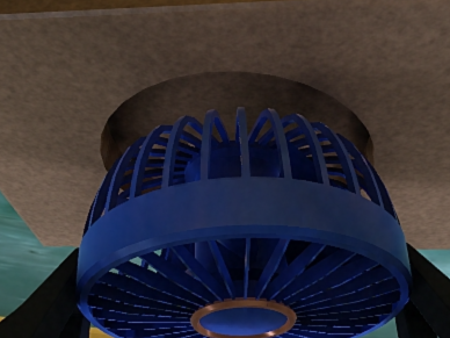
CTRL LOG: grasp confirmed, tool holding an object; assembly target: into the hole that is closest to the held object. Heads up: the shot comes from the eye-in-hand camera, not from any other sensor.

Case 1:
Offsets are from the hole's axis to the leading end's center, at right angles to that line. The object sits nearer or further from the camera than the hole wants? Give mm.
Nearer, 5.0 mm.

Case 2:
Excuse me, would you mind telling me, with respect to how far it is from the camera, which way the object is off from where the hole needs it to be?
Too near the camera

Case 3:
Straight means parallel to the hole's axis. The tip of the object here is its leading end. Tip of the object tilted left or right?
Left

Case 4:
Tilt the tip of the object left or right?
Right

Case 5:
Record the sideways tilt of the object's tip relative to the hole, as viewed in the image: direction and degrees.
Left, 5°
